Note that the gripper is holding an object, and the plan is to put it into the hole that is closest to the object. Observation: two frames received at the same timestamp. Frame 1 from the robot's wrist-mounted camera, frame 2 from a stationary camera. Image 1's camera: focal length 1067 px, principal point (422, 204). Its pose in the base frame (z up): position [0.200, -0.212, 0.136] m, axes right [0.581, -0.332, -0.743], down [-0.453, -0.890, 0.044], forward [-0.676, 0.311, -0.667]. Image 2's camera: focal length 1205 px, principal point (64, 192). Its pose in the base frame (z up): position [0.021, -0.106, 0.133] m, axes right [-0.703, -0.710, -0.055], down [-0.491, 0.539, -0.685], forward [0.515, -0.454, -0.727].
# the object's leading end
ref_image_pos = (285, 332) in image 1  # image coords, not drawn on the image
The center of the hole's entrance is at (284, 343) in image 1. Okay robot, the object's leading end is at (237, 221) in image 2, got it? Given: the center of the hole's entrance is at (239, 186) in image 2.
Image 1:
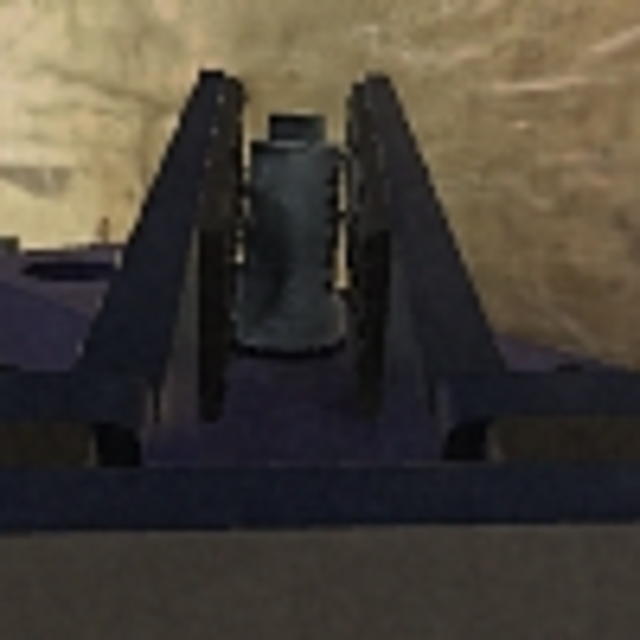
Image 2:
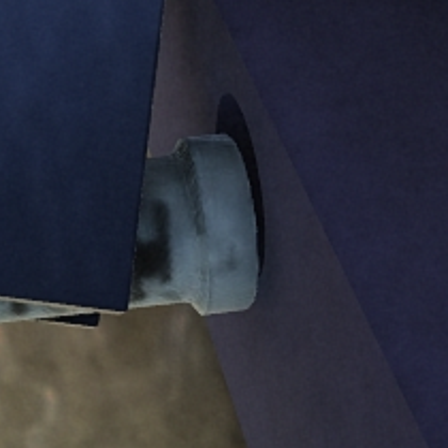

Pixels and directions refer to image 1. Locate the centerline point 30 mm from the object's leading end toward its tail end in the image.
(296, 137)

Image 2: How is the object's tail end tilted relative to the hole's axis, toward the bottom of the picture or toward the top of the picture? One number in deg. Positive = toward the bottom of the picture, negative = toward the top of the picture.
-2

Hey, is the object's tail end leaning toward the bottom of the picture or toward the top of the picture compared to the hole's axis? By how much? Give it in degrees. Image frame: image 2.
up, 2 deg

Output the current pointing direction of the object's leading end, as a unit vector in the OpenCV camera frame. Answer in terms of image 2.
[0.99, -0.12, 0.06]

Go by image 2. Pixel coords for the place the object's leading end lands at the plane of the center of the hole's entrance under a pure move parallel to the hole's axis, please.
(245, 219)

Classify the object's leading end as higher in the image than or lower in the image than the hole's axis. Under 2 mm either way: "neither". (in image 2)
lower

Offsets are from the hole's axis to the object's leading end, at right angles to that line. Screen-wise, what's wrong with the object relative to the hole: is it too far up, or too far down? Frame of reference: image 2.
It's too far down on the screen.

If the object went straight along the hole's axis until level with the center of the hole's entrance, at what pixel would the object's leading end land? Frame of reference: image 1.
(285, 337)

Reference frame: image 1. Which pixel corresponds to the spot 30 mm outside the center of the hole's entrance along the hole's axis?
(295, 144)

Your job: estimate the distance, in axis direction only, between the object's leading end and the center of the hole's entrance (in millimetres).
1 mm

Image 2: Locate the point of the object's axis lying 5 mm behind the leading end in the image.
(187, 227)

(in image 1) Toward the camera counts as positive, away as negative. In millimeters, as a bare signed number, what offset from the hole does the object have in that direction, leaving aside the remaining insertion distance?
-3

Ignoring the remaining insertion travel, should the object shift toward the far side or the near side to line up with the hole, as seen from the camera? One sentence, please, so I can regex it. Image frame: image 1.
It should shift toward the near side.
